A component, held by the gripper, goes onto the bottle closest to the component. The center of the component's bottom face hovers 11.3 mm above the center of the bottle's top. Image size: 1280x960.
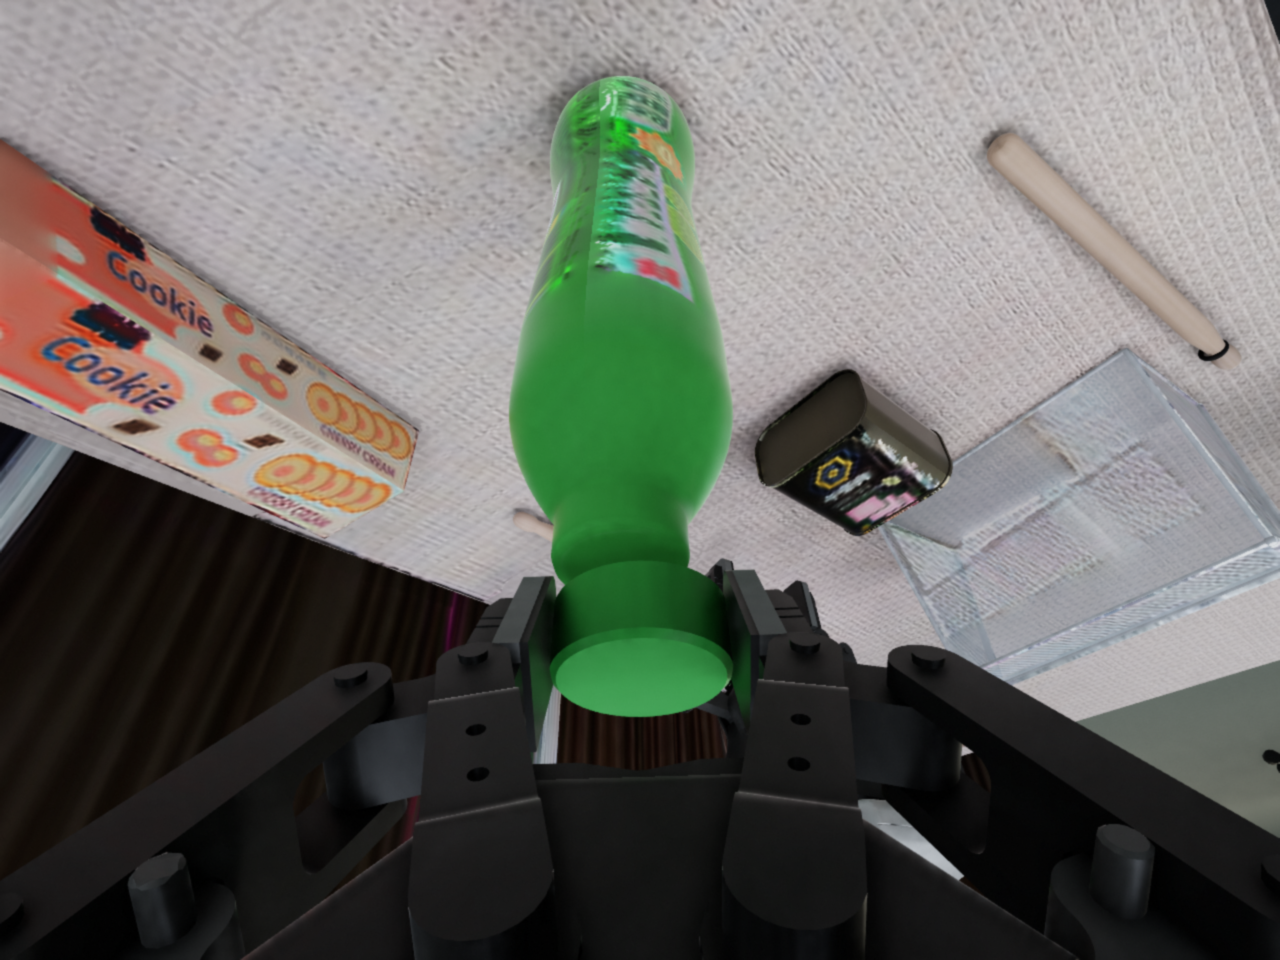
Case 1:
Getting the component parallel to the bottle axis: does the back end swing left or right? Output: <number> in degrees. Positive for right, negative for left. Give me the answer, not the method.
0

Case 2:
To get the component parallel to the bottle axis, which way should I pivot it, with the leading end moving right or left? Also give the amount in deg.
0 degrees

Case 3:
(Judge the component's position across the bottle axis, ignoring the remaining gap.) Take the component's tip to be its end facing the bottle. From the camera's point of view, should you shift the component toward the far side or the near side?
The near side

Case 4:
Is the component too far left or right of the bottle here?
right

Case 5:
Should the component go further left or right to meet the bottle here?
left
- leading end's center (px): (640, 610)
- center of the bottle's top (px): (620, 566)
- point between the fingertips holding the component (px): (640, 622)
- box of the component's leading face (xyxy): [554, 560, 725, 652]
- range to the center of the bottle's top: 16.6 cm
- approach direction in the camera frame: [-0.01, -0.75, 0.66]
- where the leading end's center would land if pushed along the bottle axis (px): (639, 570)
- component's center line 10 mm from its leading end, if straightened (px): (640, 650)
